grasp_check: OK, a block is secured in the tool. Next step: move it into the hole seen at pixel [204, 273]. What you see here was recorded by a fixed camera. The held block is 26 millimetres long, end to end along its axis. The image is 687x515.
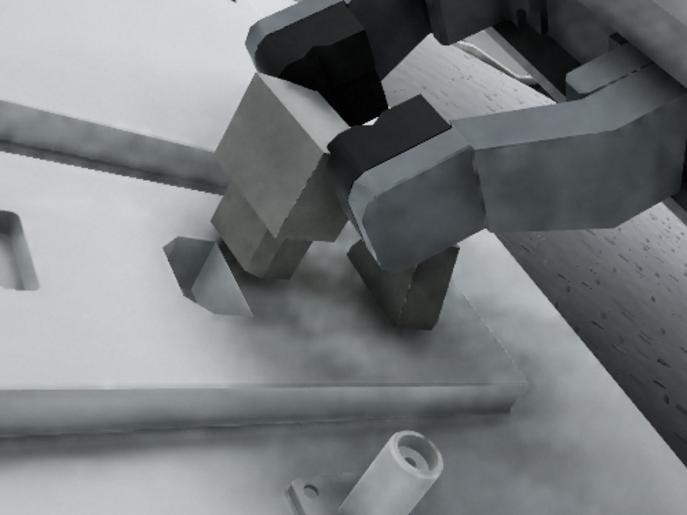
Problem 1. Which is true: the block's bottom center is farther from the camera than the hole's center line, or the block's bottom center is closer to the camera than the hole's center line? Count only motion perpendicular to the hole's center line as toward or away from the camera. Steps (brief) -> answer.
Bottom at (247, 246), hole at (204, 273)
Gap along the axis ≈ 2.8 mm
Pushed straight in, it lands at (240, 258)
Its miss has a component of 29.2 px farther from the camera
Scale that way ≈ 3.26 px/mm
Offset = 29.2 / 3.26 = 9.0 mm
Final answer: farther
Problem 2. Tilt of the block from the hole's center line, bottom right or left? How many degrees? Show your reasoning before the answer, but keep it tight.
Bottom at (247, 246)
20 mm back along its center line: (301, 151)
If it were straight, that would be at (299, 150)
The difference has a component of 1.9 px right
At about 6.62 px/mm, that's 1.9 / 6.62 = 0.3 mm
Its upper end leans asin(0.3 / 20) = 1° that way, so its bottom points left
Final answer: left, 1°
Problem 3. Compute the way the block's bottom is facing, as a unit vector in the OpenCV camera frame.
[-0.56, 0.73, 0.39]
